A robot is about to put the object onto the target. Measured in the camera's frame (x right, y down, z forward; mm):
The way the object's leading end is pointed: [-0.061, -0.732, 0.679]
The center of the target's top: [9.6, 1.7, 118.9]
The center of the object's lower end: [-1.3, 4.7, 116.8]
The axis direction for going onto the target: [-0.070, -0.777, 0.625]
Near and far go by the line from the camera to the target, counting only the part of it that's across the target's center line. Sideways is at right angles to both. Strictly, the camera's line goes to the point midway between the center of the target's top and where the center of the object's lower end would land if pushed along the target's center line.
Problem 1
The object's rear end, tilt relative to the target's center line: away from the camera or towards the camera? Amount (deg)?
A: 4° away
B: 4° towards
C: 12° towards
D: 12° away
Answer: B
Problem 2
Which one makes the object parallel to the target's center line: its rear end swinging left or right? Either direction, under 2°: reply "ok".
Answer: ok
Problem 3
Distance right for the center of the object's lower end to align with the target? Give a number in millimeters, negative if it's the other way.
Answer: 11
